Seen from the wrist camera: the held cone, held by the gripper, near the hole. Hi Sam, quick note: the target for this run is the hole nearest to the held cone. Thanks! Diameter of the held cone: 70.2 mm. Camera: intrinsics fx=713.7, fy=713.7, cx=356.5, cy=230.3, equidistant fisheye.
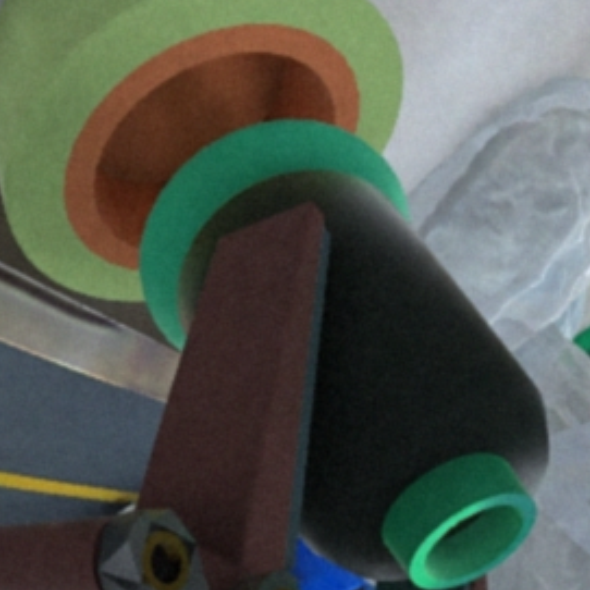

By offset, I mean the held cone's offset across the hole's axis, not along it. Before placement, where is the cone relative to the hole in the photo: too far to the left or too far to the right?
It's too far to the right.

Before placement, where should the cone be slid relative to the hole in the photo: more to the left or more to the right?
It should be slid more to the left.

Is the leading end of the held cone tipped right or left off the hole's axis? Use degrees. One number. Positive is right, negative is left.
0

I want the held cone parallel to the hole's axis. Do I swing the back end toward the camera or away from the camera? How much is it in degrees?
Away, 24 deg

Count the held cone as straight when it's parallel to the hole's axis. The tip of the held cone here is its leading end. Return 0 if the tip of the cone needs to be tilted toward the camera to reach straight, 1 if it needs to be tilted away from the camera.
0

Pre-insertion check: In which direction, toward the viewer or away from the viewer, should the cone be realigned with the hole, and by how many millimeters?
Toward the viewer, 4.1 mm

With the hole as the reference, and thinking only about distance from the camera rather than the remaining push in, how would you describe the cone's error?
Further from the camera than the target

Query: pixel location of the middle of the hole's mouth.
[219, 163]

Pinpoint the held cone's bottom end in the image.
[278, 254]

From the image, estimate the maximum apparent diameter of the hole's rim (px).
262 px

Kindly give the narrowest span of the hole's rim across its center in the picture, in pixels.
173 px

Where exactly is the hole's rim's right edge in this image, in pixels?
[333, 97]

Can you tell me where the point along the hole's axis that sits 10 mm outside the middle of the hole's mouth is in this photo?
[234, 188]

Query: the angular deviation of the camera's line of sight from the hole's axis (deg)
49 deg

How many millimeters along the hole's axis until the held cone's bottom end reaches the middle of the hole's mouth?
31.7 mm

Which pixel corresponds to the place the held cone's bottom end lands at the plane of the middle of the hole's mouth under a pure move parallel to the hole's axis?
[228, 169]

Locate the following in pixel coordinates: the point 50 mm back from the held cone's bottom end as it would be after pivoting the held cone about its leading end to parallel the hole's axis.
[380, 422]
